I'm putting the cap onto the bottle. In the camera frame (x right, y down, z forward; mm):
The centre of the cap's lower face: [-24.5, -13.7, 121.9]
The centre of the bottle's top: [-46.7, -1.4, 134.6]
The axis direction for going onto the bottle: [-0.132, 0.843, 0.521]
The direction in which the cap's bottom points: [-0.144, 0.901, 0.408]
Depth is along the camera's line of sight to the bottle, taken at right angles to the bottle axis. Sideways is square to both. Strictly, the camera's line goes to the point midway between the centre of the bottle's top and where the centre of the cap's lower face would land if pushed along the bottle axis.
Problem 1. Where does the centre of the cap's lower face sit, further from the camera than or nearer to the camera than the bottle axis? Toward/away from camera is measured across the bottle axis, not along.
Nearer
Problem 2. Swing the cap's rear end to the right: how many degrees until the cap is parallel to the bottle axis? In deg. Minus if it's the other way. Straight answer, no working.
-2
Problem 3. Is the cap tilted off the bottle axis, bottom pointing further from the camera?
No
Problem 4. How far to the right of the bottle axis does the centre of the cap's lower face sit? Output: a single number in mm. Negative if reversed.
18
